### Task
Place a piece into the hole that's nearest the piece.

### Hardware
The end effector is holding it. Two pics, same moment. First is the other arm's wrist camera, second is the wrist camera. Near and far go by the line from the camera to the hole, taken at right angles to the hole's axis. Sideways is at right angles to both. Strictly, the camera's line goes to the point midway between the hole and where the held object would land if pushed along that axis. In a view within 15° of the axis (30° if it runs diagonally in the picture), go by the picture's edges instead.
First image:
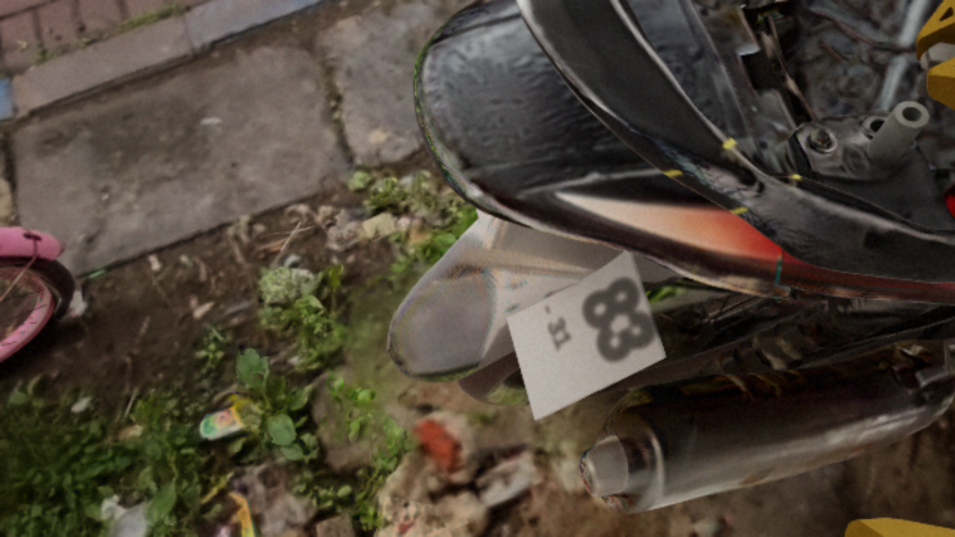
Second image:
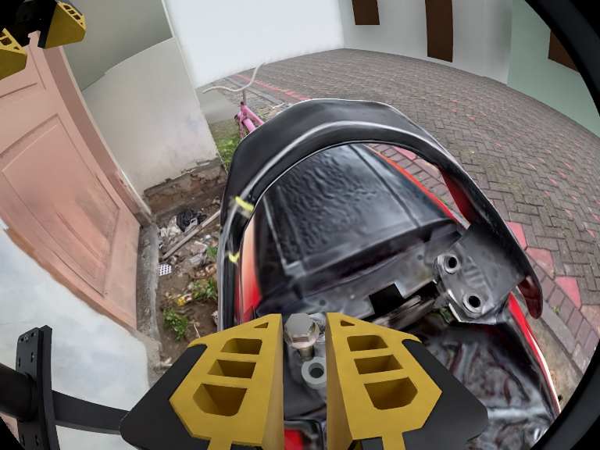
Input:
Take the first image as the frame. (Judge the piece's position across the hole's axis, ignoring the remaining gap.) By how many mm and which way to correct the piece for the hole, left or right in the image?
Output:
1.1 mm right
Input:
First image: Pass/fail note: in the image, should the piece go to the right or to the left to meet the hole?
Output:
To the right
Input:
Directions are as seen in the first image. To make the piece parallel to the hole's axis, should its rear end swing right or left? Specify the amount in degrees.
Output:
8.0° right
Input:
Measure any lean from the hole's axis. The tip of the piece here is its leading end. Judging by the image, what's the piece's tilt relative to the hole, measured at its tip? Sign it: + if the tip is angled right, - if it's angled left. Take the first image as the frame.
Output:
8.0°
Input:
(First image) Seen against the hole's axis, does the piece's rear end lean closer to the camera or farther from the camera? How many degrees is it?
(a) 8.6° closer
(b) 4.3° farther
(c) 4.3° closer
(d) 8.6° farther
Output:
a
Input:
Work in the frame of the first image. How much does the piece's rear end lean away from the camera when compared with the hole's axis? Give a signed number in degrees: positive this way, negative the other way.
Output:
-8.6
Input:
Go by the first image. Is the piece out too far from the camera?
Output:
No
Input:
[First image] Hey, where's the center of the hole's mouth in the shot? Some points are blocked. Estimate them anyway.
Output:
(911, 114)
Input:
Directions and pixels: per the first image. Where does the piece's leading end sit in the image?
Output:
(925, 92)
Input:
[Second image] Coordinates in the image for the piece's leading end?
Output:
(307, 355)
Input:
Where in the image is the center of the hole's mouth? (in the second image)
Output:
(316, 370)
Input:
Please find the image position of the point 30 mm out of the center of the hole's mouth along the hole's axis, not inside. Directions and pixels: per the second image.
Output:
(314, 359)
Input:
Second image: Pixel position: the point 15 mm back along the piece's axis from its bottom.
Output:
(303, 340)
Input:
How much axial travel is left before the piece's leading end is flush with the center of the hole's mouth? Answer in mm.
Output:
20.4 mm
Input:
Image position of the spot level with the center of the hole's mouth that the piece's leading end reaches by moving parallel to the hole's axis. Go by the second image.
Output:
(309, 363)
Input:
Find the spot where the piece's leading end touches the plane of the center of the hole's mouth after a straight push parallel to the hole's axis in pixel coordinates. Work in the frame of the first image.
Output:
(904, 119)
